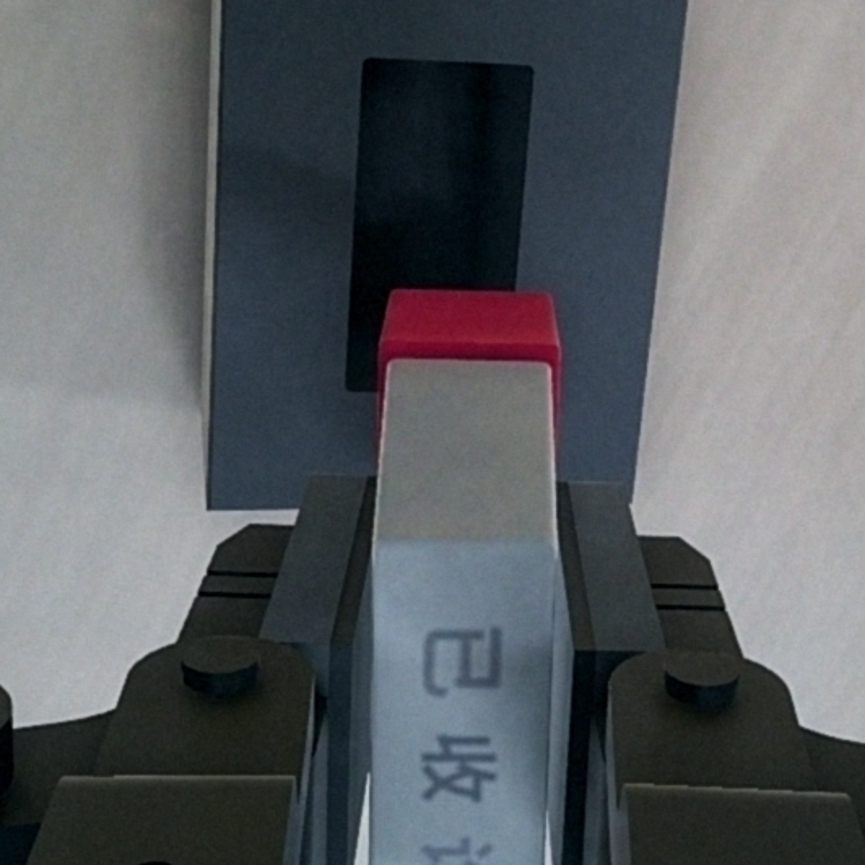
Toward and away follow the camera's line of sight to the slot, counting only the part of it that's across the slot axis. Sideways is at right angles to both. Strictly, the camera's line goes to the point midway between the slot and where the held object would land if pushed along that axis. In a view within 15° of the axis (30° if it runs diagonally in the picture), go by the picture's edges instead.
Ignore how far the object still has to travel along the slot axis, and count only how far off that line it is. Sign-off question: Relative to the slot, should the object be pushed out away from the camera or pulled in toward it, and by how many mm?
In toward the camera, 19.3 mm

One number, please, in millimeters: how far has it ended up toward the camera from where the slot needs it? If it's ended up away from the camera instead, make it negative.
-19.3 mm

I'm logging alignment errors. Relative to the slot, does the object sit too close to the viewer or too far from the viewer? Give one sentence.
It sits too far from the viewer.

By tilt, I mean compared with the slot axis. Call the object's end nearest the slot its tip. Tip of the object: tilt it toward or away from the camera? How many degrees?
Toward, 8°

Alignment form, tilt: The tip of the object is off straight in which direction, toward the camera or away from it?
The tip is off straight by 8° away from the camera.

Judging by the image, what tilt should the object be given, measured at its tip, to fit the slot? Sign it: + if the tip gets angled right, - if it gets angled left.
-7°

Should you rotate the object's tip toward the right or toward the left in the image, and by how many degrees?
Toward the left, 7°

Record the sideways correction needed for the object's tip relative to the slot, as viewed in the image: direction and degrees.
Left, 7°

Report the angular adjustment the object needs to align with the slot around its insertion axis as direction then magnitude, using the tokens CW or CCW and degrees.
CW 2

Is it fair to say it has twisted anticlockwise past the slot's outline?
Yes

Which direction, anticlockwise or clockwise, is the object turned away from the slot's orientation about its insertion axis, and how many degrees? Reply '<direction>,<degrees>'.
anticlockwise,2
